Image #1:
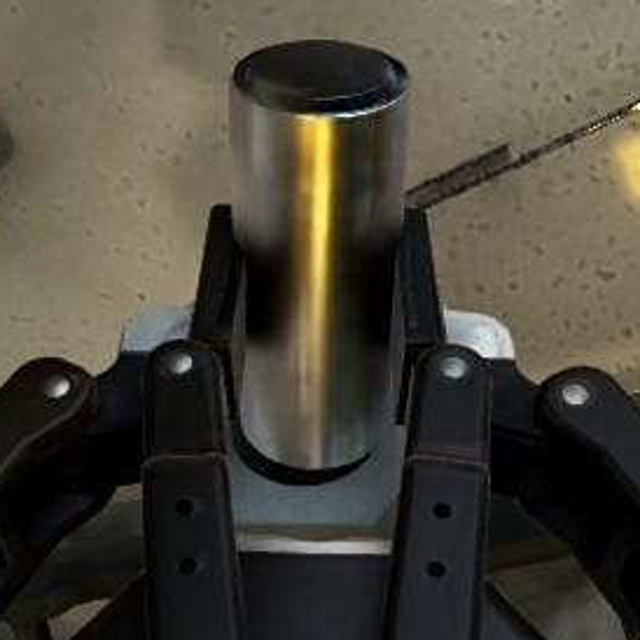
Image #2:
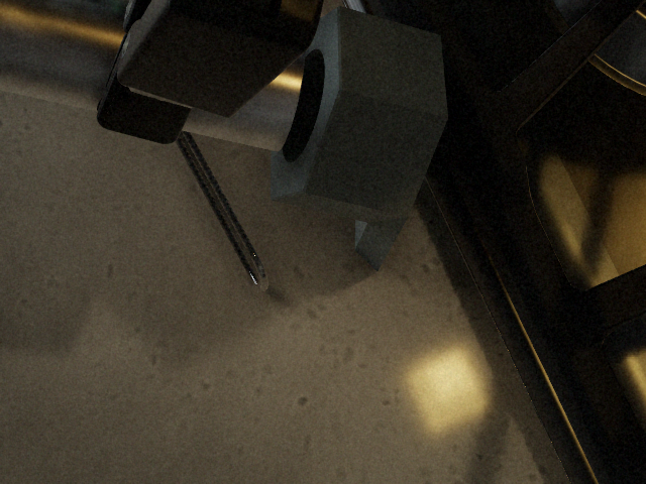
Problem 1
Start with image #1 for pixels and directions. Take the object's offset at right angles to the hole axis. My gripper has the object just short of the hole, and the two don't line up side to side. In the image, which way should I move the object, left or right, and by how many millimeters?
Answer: Left, 2.1 mm

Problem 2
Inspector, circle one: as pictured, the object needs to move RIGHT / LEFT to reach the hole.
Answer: Left

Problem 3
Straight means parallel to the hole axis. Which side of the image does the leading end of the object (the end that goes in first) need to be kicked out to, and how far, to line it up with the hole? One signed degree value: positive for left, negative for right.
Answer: -3.7°

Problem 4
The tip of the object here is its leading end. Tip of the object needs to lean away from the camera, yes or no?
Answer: Yes

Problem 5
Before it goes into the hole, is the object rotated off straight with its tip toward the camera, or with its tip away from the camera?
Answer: It's rotated with its tip toward the camera.
